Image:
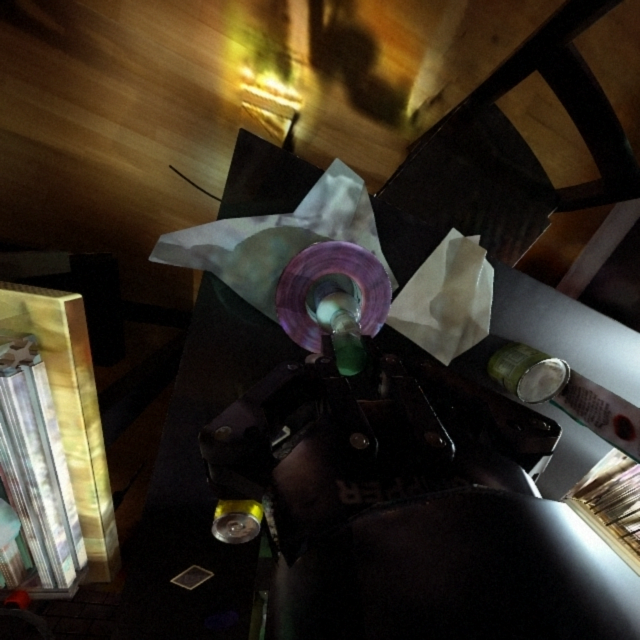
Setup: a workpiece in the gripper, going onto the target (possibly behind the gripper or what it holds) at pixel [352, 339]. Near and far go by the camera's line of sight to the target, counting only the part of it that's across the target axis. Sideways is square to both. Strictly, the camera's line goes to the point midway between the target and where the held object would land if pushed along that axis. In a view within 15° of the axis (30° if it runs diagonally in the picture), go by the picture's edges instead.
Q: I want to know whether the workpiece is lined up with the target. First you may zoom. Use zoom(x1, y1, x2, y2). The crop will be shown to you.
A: zoom(290, 300, 390, 400)
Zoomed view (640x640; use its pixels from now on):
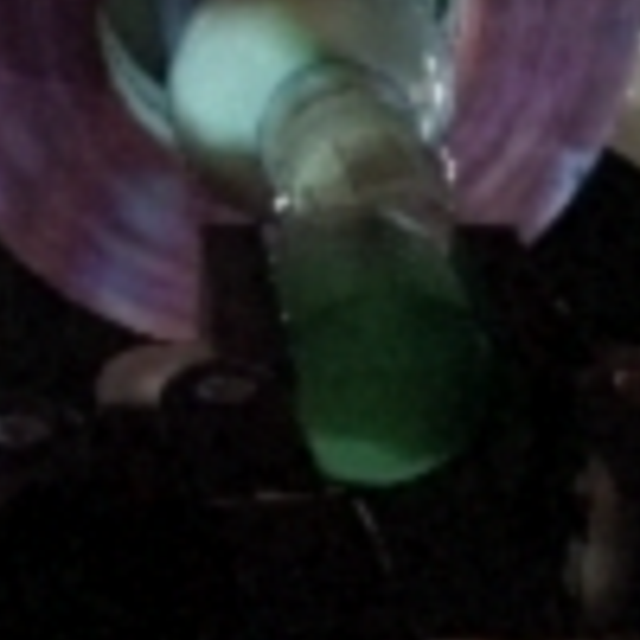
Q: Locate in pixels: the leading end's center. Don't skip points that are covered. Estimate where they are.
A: (348, 295)
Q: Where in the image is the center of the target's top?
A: (398, 250)
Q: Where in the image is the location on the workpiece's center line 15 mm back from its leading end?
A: (370, 356)
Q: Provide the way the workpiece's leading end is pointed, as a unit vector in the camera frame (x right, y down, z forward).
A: [-0.06, -0.34, 0.94]
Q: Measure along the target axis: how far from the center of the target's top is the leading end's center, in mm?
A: 8 mm
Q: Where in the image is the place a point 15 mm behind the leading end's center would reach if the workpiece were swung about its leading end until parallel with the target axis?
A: (373, 354)
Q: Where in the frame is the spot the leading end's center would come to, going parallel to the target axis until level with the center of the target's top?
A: (337, 269)
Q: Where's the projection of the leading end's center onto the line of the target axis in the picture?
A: (412, 275)
